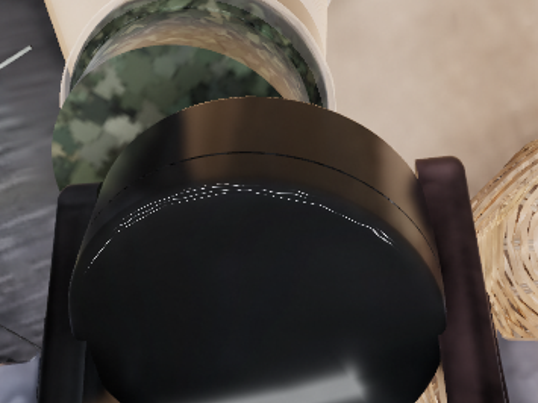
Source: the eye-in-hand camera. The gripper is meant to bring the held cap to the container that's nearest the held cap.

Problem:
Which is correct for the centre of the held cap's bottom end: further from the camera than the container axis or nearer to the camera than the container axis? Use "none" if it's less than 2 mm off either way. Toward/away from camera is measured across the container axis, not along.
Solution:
further
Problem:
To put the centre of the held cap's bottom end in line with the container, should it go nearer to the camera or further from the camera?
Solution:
nearer
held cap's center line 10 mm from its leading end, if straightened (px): (256, 278)
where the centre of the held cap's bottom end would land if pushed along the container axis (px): (266, 201)
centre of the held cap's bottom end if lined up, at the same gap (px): (166, 202)
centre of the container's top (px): (178, 166)
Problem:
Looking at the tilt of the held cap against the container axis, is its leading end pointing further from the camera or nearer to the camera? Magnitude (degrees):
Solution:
7 degrees nearer
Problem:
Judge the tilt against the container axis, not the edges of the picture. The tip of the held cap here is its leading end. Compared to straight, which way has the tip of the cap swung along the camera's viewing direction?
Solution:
Toward the camera
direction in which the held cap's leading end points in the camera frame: [0.12, -0.54, 0.83]
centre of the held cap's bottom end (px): (261, 239)
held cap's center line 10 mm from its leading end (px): (257, 285)
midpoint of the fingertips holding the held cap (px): (264, 181)
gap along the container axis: 11 mm
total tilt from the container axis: 7 degrees
